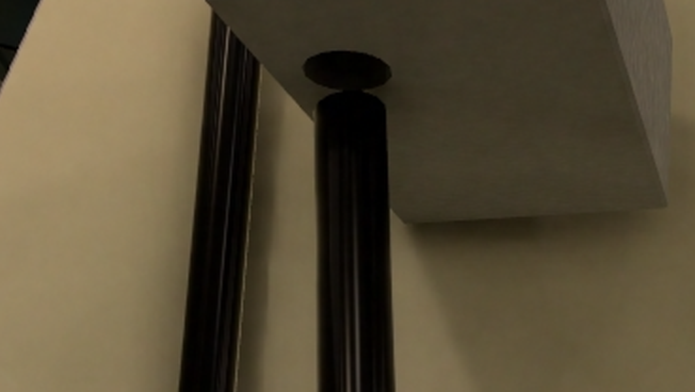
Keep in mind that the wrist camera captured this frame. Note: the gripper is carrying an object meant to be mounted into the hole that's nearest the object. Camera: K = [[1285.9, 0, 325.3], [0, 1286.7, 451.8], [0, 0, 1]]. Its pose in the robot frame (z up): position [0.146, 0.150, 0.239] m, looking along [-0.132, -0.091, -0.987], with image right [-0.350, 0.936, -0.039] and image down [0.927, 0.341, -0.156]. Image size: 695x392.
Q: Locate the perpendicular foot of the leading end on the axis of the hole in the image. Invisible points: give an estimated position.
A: (345, 94)
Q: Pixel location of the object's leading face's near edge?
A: (351, 90)
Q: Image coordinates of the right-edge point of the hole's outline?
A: (392, 74)
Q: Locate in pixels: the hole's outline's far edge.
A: (345, 90)
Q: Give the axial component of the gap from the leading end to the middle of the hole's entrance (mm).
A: 3.8
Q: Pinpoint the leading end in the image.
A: (350, 112)
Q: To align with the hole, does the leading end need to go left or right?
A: Left
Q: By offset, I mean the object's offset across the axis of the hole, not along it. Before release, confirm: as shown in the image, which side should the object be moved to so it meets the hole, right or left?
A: Left
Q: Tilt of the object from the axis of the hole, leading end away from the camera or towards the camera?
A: Away
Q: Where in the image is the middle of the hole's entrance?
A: (347, 71)
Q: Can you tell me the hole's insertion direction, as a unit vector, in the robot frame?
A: [-0.96, -0.29, 0.00]
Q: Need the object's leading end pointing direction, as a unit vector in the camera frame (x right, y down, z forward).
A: [-0.01, -0.94, 0.35]
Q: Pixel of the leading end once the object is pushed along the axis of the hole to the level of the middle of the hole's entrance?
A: (351, 89)
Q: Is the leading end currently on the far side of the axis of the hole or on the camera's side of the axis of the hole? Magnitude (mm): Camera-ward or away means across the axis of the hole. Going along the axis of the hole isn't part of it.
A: 6.4 mm to the far side
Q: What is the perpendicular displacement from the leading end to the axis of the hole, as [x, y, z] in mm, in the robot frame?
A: [0.2, -0.5, 6.5]
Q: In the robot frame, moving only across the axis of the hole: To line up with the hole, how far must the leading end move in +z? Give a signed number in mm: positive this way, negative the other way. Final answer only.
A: 6.5
